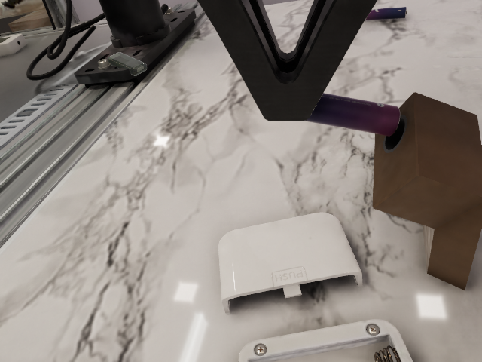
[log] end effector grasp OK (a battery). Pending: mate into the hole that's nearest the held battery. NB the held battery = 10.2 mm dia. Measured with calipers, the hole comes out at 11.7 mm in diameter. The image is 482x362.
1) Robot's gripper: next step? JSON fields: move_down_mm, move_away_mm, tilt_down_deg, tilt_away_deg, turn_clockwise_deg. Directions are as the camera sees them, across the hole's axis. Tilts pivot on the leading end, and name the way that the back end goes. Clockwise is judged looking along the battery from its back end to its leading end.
{"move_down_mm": 3.9, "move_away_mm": 2.9, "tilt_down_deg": -9, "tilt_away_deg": -2, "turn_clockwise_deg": 0}
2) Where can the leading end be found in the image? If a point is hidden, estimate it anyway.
(394, 121)
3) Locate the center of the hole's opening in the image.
(394, 133)
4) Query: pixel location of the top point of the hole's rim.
(401, 118)
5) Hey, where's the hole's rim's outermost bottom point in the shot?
(387, 149)
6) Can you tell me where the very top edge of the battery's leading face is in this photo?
(398, 106)
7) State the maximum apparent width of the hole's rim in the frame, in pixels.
35 px
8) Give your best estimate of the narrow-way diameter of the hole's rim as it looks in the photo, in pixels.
15 px
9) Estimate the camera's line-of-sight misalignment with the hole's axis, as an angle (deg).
65°
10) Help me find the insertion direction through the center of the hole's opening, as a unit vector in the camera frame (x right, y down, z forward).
[0.95, 0.31, 0.11]
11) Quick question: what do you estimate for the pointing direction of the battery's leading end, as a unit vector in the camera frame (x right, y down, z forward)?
[0.98, 0.17, 0.02]
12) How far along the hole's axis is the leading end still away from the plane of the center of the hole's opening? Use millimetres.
3.2 mm
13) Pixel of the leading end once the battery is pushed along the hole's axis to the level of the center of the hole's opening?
(403, 124)
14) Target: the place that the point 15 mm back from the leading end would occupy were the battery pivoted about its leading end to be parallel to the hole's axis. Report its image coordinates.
(354, 106)
